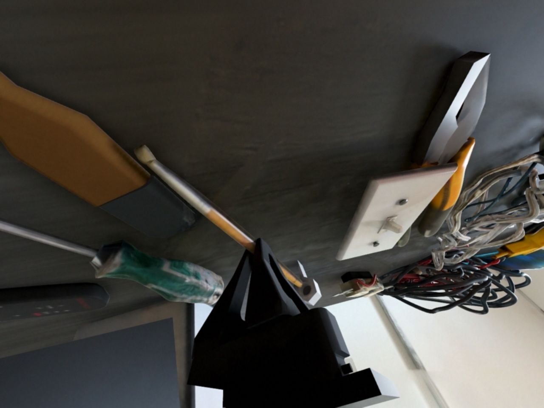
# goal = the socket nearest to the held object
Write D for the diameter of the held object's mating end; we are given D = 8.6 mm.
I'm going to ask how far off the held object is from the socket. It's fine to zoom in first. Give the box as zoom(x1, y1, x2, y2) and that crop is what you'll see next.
zoom(250, 240, 350, 340)
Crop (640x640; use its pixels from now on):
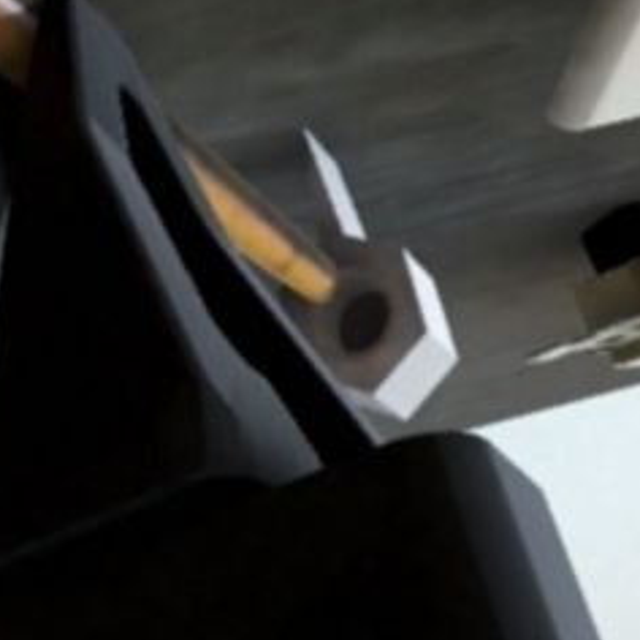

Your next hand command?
Swing the held object's back end 5° right and 4° down in the image, pivoting on its leading end. Shift the held object 4 mm right and 4 mm down in the image. Then slide it straight in.
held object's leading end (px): (323, 283)
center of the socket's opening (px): (350, 309)
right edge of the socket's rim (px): (389, 304)
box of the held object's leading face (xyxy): [305, 263, 342, 304]
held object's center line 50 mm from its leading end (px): (196, 178)
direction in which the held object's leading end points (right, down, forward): [0.50, 0.60, 0.62]
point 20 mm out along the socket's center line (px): (316, 279)
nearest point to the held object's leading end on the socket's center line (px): (347, 306)
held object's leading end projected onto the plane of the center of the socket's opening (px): (326, 286)
